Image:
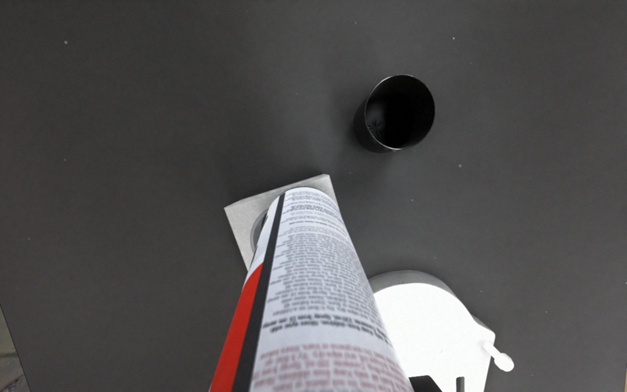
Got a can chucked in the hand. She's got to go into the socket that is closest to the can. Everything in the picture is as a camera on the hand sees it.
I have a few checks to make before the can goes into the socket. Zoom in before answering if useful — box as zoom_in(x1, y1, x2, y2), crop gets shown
zoom_in(100, 22, 470, 392)
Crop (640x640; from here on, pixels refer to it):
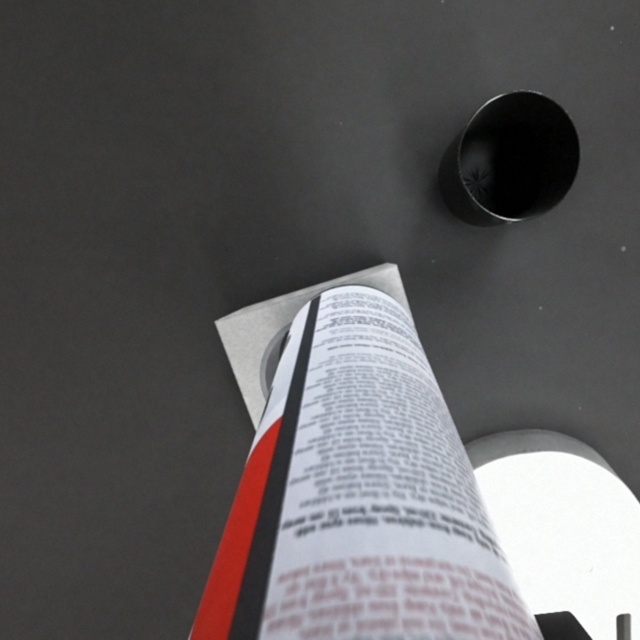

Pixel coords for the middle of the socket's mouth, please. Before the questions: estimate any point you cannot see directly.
(324, 376)

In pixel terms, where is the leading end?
(352, 340)

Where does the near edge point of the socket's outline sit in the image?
(332, 319)

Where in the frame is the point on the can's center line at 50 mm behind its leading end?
(355, 421)

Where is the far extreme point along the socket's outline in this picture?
(316, 430)

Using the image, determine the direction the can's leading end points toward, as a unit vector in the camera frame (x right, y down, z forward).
[-0.06, -0.37, 0.93]

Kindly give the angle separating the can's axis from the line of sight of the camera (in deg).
28.3°

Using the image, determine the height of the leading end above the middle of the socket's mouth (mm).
10.5 mm

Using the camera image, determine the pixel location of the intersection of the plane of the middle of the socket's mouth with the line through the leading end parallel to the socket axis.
(352, 335)

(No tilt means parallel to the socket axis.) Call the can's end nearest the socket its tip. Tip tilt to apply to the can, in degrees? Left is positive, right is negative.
-3.2°

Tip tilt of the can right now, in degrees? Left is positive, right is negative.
+3.2°

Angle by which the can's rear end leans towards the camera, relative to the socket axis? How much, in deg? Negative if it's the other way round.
-14.2

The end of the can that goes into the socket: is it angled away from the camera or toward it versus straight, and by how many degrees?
Toward the camera, 14.2°

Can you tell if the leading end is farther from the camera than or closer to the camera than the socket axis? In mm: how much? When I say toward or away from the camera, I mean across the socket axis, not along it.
closer, 21.0 mm
